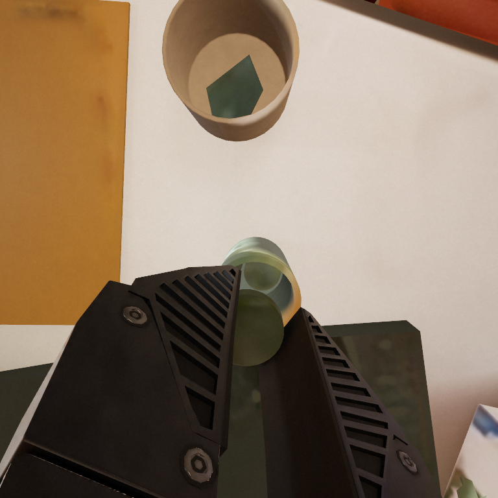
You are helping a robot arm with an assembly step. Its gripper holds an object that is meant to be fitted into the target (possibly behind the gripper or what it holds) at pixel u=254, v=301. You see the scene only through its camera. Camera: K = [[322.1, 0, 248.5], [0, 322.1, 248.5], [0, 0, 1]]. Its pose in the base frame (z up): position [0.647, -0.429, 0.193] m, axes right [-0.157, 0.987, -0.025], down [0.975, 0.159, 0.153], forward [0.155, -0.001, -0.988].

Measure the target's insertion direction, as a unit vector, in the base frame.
[0.00, 0.00, -1.00]

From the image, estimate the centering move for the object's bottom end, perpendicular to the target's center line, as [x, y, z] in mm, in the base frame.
[-3.3, 2.3, 0.0]

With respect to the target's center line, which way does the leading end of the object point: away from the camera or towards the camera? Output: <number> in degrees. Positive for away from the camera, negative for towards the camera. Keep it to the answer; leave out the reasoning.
-1.6

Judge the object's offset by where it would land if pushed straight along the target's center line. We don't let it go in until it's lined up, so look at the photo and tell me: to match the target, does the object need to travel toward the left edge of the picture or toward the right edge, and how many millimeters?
Toward the right edge, 3 mm

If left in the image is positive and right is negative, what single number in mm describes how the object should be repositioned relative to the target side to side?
-3 mm

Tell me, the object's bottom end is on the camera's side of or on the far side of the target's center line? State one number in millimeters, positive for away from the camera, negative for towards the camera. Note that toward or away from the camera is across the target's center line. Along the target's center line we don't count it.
3

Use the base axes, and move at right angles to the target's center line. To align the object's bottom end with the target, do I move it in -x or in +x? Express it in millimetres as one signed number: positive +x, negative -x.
-3
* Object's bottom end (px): (246, 323)
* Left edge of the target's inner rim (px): (214, 299)
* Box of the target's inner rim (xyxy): [214, 262, 294, 339]
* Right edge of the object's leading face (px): (282, 325)
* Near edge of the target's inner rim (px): (257, 261)
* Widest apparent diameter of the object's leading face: 72 px
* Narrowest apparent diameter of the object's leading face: 68 px
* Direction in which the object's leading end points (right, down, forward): [0.03, -0.18, 0.98]
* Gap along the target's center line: 16 mm
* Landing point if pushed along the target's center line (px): (247, 308)
